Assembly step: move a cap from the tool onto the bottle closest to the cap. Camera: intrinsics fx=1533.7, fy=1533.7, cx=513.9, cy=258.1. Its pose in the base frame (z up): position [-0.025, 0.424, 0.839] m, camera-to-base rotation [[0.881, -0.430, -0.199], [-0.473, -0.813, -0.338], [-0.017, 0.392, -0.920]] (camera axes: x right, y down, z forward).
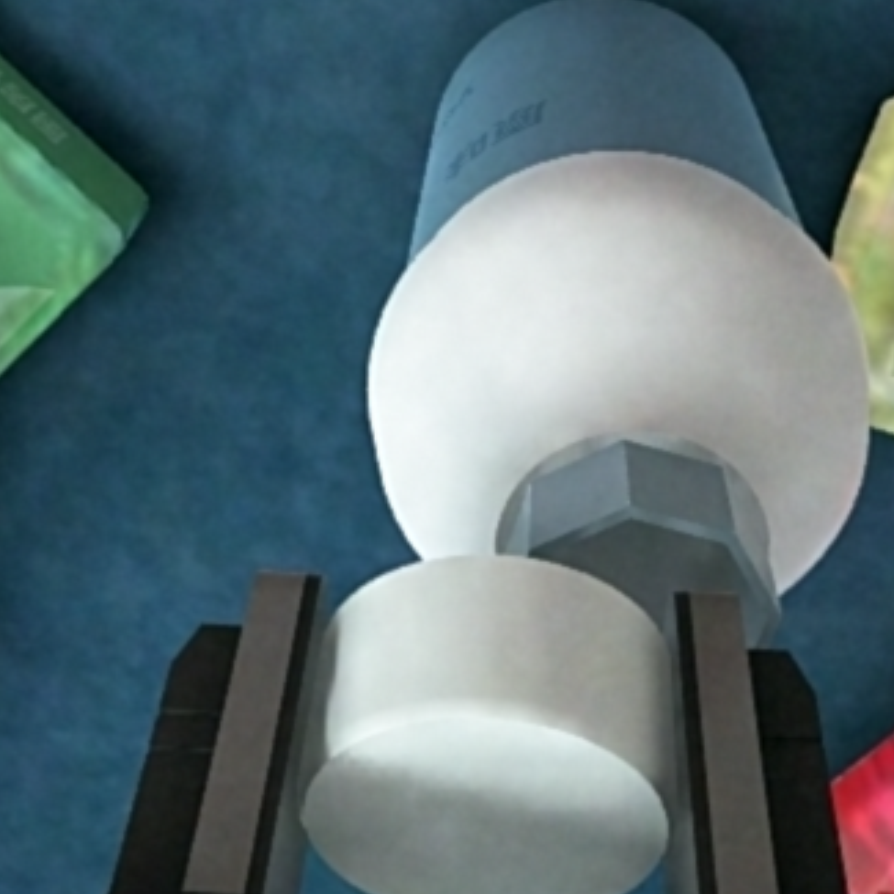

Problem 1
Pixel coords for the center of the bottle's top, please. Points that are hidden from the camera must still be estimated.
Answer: (639, 626)
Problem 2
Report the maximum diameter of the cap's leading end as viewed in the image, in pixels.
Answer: 352
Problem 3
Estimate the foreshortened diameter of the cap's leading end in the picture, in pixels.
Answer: 219
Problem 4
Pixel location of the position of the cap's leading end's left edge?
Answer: (321, 670)
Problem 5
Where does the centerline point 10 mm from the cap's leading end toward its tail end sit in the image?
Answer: (489, 757)
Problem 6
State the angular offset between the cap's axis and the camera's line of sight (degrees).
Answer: 53
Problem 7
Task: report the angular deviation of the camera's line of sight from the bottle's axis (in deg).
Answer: 37
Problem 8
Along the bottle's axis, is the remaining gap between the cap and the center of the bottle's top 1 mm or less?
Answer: No
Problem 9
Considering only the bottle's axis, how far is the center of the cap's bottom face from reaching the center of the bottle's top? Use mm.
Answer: 9.0 mm
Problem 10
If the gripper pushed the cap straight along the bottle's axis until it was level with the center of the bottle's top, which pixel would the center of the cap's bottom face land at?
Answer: (497, 619)
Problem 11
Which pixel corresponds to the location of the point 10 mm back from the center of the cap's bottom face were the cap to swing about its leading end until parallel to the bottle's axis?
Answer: (492, 739)
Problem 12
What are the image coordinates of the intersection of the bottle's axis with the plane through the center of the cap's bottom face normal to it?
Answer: (644, 680)
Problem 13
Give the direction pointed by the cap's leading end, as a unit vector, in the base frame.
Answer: [0.15, 0.21, -0.97]
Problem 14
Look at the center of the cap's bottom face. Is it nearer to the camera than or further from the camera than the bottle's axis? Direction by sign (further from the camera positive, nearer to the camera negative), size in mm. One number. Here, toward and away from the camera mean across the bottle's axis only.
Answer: -1.4
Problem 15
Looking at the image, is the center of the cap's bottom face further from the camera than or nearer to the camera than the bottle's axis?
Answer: Nearer
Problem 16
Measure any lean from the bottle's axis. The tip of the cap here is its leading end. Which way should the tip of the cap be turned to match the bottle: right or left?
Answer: Left
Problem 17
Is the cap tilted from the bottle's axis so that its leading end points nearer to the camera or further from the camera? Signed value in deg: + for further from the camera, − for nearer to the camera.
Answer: -15
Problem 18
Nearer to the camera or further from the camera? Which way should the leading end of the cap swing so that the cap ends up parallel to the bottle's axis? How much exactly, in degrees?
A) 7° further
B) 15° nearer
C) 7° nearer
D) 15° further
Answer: D
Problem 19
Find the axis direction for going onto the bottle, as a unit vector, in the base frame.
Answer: [0.00, 0.00, -1.00]
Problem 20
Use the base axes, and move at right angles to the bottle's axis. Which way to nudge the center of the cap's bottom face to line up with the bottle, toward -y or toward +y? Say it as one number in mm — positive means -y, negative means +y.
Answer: 7.9
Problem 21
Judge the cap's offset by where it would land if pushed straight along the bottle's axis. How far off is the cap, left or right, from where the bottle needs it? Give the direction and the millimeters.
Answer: 15.2 mm left
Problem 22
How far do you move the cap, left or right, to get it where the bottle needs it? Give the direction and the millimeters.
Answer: 15.2 mm right
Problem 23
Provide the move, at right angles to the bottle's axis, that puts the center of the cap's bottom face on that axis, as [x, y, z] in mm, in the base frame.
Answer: [13.0, -7.9, 0.0]
